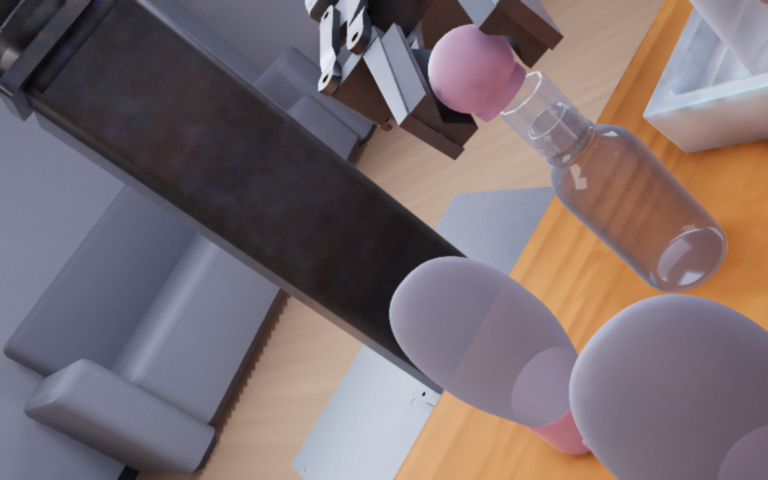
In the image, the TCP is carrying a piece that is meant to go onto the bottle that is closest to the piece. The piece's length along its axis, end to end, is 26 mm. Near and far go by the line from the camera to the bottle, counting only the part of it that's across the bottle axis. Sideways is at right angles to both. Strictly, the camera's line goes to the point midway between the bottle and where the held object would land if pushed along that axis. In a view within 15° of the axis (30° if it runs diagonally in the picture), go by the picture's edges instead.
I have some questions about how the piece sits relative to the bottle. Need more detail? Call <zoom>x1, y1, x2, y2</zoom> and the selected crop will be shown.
<zoom>390, 0, 580, 190</zoom>
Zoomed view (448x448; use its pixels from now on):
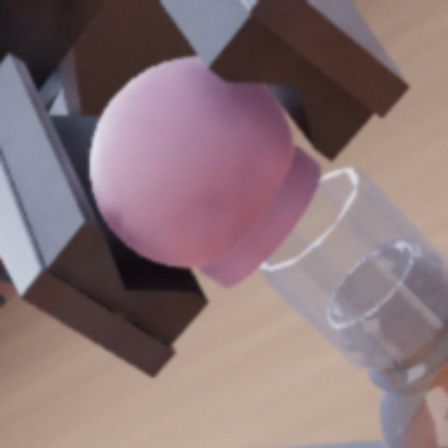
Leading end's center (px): (269, 226)
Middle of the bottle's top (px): (307, 219)
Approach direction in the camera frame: [0.74, 0.57, 0.37]
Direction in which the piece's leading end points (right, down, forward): [0.80, 0.54, 0.25]
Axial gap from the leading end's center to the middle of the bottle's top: 4.9 mm
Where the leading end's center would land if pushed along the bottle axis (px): (295, 251)
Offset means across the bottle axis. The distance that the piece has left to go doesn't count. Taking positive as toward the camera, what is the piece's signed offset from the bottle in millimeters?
+4.7 mm
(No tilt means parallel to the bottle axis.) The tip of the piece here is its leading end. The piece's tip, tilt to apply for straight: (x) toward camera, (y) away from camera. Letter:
y
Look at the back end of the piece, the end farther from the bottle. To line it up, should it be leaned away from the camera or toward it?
Toward it
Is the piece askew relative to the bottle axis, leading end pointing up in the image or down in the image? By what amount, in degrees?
6° up
